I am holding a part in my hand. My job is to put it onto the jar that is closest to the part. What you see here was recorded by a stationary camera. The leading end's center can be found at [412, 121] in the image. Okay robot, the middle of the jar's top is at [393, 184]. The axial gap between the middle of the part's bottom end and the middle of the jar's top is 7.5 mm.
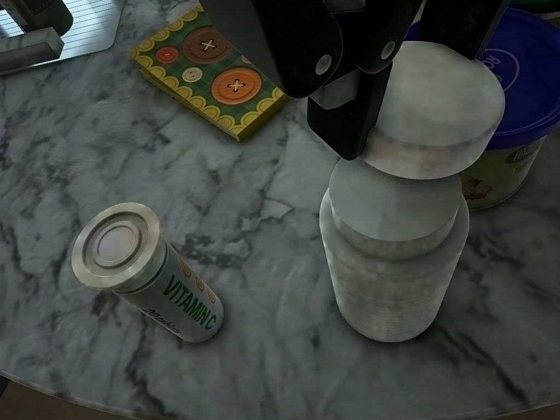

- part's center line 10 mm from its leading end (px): [420, 98]
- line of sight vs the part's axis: 47°
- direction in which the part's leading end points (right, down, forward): [0.03, 0.54, 0.84]
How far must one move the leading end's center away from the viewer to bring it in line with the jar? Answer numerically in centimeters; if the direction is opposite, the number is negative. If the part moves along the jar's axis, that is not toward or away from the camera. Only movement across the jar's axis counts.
-2.01
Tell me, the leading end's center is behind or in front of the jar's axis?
behind
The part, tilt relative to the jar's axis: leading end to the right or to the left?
left
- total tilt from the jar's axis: 9°
